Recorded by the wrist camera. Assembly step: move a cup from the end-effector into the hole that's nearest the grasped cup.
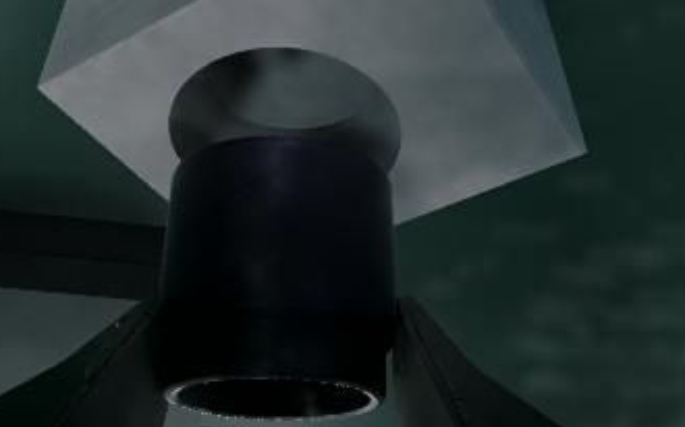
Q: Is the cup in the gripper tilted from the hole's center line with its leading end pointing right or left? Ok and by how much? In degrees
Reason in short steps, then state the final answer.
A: Leading end at (282, 183)
30 mm back along its center line: (277, 360)
If it were straight, that would be at (276, 337)
The difference has a component of 2.6 px right
At about 6.65 px/mm, that's 2.6 / 6.65 = 0.4 mm
Its rear end leans asin(0.4 / 30) = 1° that way, so its leading end points left
Final answer: 1 deg left
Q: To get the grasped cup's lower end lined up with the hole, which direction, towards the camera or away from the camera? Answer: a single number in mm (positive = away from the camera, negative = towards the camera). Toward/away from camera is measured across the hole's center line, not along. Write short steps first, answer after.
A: Leading end at (282, 183), hole at (285, 137)
Gap along the axis ≈ 5.4 mm
Pushed straight in, it lands at (283, 159)
Its miss has a component of 23.0 px away from the camera
Scale that way ≈ 3.96 px/mm
Offset = 23.0 / 3.96 = 5.8 mm
Final answer: -5.8
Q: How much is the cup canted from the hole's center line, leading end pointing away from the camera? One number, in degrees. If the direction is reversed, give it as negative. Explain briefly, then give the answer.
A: Leading end at (282, 183)
30 mm back along its center line: (277, 360)
If it were straight, that would be at (276, 337)
The difference has a component of 30.1 px away from the camera
At about 3.52 px/mm, that's 30.1 / 3.52 = 8.6 mm
Its rear end leans asin(8.6 / 30) = 17° that way, so its leading end points towards the camera
Final answer: -17
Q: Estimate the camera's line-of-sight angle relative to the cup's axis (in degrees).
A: 66
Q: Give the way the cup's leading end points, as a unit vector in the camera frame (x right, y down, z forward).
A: [0.02, -0.87, 0.50]
